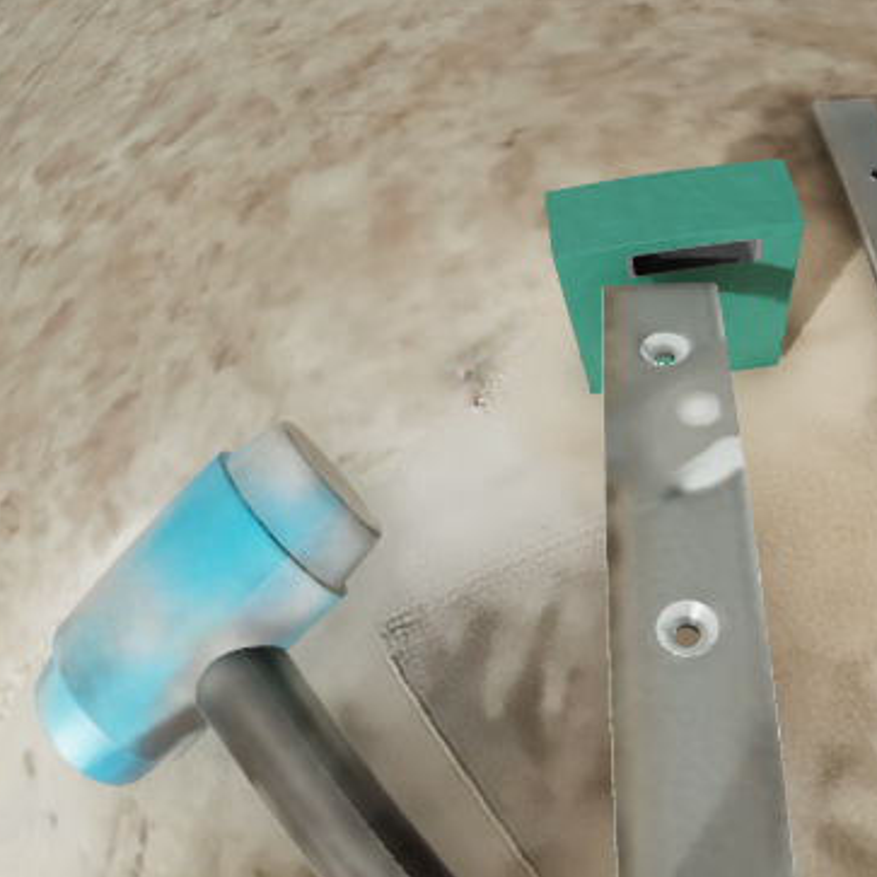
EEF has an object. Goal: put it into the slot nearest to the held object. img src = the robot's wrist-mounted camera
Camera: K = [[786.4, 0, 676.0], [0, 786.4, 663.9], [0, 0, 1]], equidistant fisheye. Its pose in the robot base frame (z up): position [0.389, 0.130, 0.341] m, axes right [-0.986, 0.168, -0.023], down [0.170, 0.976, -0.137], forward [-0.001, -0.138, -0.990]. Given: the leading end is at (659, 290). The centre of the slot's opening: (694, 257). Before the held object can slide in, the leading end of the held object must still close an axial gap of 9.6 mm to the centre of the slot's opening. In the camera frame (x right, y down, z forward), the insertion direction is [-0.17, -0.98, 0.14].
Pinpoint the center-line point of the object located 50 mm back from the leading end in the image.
(674, 472)
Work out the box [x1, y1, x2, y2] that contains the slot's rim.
[631, 239, 756, 276]
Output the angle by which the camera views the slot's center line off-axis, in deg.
53 deg
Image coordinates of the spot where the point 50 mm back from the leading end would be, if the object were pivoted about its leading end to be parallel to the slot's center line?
(702, 507)
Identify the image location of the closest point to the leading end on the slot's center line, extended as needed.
(702, 291)
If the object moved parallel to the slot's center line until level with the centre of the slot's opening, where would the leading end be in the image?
(652, 255)
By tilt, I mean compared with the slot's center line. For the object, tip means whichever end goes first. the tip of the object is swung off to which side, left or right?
right
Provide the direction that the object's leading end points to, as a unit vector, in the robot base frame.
[-0.09, -0.95, -0.28]
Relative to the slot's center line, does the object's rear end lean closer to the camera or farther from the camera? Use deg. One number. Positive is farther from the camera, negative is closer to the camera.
-17
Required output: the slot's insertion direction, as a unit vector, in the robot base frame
[0.00, -1.00, 0.00]
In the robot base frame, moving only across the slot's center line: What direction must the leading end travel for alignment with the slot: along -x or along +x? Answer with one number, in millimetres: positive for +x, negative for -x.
-9.2
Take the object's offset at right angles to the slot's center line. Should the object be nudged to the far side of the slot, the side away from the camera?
Yes
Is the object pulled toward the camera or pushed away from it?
pulled
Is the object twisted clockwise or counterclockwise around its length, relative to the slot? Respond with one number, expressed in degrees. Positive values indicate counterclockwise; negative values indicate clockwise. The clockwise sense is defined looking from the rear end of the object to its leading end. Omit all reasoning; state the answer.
-4
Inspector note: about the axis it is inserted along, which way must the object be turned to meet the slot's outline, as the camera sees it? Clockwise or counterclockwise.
counterclockwise
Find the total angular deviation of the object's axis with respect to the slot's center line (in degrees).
17 deg
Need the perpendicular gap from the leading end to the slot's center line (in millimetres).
9.7 mm
